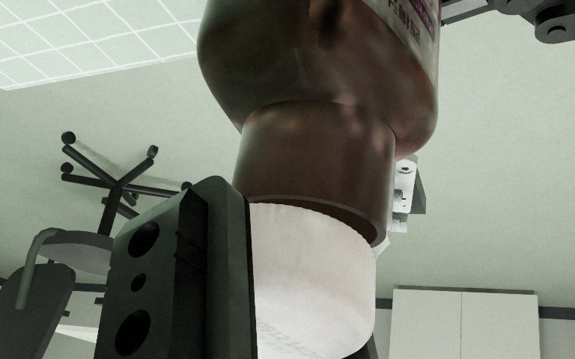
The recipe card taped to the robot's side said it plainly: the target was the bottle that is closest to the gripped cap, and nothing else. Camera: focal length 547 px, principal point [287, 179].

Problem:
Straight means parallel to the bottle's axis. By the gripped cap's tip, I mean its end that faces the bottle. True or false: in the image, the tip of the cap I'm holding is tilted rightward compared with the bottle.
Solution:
False

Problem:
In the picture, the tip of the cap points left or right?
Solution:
left

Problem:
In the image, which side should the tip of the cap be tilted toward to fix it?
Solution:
Right

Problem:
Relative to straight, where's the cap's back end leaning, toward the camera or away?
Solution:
It's leaning toward the camera.

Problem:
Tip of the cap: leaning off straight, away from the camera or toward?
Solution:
Away

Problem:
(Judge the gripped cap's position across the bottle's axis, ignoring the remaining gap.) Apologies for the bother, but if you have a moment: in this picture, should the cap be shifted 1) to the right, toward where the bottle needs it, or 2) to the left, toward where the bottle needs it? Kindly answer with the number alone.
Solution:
1
